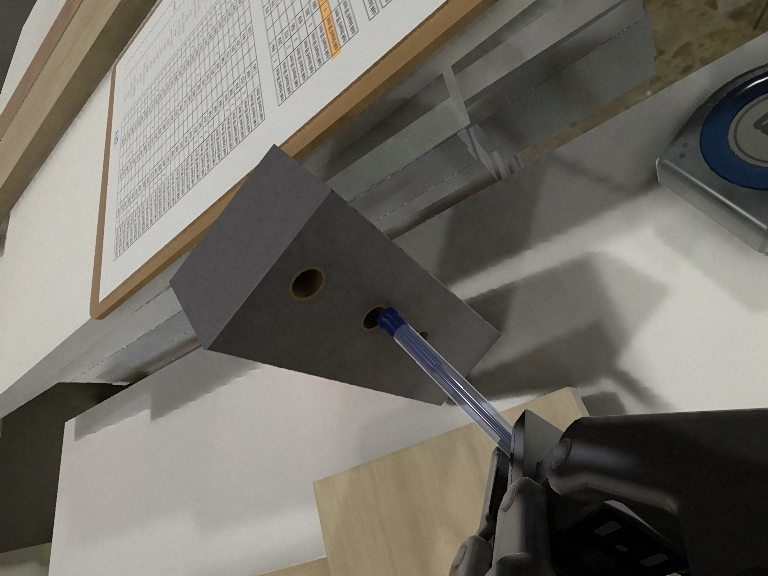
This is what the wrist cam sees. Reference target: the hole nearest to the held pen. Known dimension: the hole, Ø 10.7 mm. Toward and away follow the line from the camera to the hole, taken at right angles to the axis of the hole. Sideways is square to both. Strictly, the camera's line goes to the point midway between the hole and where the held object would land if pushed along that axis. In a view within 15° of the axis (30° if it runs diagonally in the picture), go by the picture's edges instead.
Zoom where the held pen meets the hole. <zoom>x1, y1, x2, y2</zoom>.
<zoom>330, 290, 440, 400</zoom>
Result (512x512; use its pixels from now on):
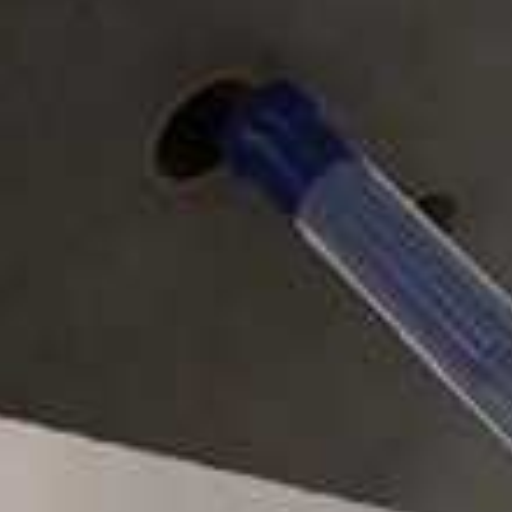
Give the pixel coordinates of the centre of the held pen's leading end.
x=261, y=123
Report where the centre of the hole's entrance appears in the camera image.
x=208, y=129
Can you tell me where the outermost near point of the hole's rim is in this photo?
x=181, y=103
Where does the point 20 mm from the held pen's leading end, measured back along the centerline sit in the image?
x=412, y=274
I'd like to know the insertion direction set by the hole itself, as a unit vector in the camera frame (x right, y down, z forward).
[-0.59, -0.55, 0.59]
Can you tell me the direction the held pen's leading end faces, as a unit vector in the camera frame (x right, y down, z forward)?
[-0.58, -0.55, 0.60]
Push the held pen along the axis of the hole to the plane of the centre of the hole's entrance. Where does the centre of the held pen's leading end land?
x=253, y=115
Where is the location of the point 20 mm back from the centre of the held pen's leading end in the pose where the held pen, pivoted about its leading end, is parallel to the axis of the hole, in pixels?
x=414, y=274
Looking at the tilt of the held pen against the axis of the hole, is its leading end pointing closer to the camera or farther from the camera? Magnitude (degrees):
0.6° farther
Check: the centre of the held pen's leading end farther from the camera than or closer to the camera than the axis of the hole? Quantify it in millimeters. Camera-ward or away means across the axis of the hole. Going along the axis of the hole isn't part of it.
3 mm farther
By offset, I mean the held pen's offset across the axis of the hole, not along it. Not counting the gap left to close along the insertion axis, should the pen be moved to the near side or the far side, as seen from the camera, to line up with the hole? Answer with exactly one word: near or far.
near
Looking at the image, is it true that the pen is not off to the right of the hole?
No
